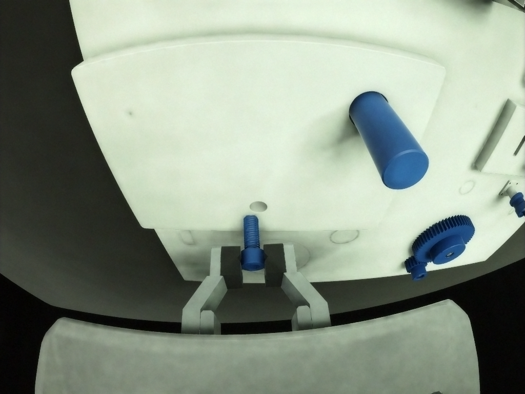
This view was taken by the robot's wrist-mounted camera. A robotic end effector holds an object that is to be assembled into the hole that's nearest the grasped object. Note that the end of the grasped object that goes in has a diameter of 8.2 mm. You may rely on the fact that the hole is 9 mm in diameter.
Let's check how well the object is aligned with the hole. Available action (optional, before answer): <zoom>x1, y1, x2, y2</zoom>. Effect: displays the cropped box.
<zoom>200, 180, 300, 280</zoom>
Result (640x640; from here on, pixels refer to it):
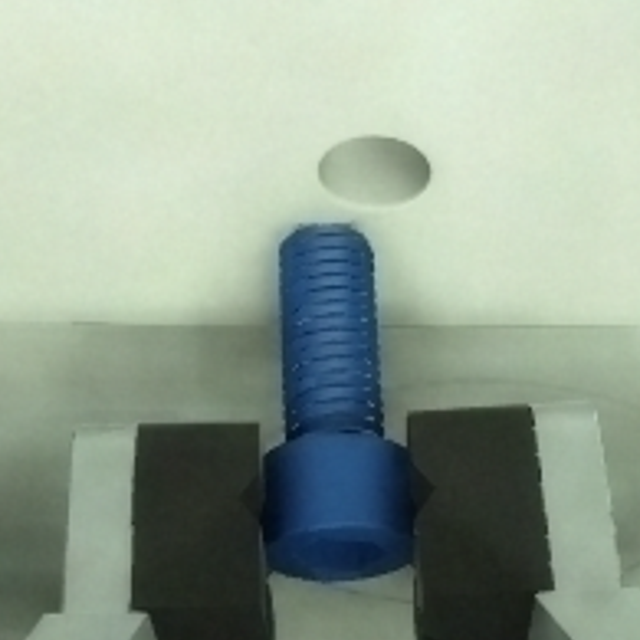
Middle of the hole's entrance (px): (374, 175)
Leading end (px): (326, 248)
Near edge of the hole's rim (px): (375, 139)
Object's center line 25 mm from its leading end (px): (341, 519)
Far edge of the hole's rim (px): (372, 209)
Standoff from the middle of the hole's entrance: 1 mm
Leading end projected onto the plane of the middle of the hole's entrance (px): (326, 238)

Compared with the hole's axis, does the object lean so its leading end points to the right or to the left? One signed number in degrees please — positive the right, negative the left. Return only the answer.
-4

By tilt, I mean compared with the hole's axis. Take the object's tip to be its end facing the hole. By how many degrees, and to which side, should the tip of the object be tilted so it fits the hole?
4° to the right

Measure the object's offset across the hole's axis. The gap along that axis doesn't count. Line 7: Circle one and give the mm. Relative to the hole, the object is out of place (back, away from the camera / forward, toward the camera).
Back, away from the camera, 9 mm

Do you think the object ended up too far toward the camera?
No

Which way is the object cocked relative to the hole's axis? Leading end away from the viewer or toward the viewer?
Toward
